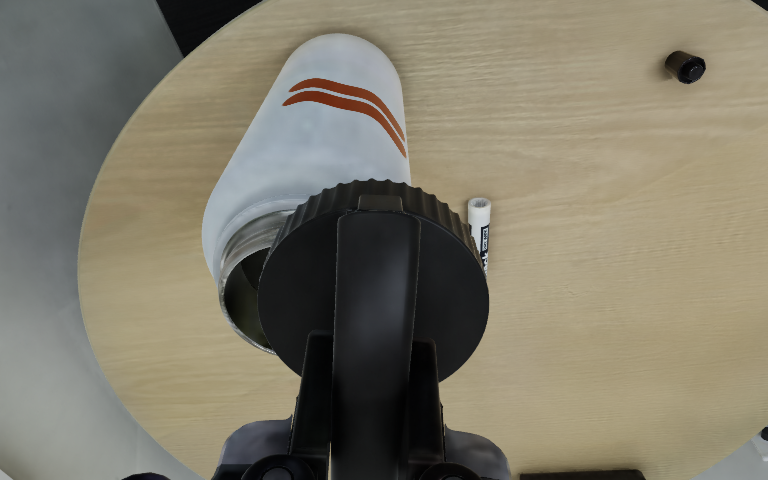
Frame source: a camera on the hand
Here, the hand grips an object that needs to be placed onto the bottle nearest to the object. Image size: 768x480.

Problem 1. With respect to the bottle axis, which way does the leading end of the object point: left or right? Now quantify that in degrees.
Right, 2 degrees
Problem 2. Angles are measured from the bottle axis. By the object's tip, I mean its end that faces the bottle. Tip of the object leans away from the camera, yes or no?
Yes
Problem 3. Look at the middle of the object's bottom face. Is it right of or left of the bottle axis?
Right
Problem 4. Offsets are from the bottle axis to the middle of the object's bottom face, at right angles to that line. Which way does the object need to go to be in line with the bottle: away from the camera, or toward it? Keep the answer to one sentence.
It needs to go away from the camera.
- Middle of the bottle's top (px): (298, 305)
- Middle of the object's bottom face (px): (374, 277)
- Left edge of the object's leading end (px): (268, 263)
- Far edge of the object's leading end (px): (361, 359)
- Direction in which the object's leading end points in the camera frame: [0.01, -0.44, 0.90]
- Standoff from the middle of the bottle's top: 9.4 mm
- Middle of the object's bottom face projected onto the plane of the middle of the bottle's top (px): (375, 260)
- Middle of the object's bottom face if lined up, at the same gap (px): (294, 323)
